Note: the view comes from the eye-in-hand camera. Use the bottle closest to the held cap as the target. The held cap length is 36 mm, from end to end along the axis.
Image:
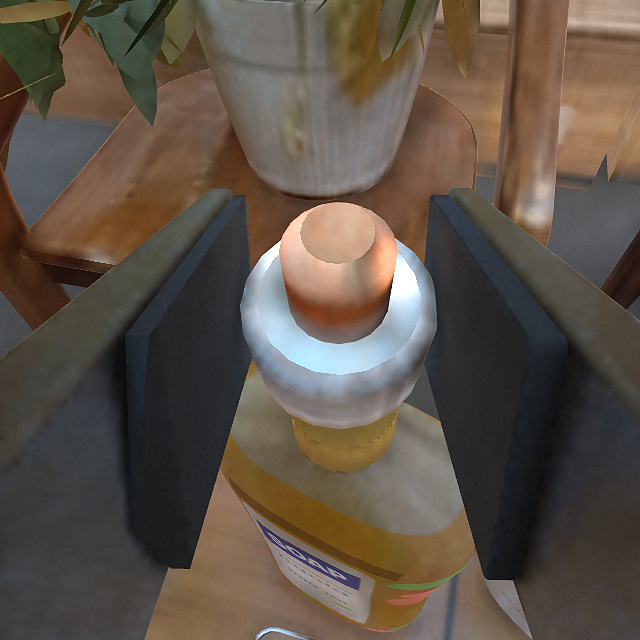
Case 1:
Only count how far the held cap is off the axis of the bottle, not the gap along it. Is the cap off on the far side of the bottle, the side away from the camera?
No

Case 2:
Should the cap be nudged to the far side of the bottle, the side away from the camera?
Yes
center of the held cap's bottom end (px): x=339, y=346
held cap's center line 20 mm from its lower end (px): x=338, y=294
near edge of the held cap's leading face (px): x=341, y=429

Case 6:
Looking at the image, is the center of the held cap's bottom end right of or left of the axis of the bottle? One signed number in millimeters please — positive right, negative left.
-1

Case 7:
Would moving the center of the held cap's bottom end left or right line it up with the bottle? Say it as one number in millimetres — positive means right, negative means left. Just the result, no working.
1
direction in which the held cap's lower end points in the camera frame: [0.04, 0.44, 0.90]
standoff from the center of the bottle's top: 23 mm

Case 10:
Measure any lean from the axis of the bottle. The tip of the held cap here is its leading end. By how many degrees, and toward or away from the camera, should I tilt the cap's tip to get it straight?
9 degrees, toward the camera.

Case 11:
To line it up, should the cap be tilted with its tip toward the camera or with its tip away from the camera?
Tilt it 9° with its tip toward the camera.
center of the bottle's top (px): x=343, y=393
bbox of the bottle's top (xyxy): [287, 346, 399, 447]
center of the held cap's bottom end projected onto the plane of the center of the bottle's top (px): x=341, y=400
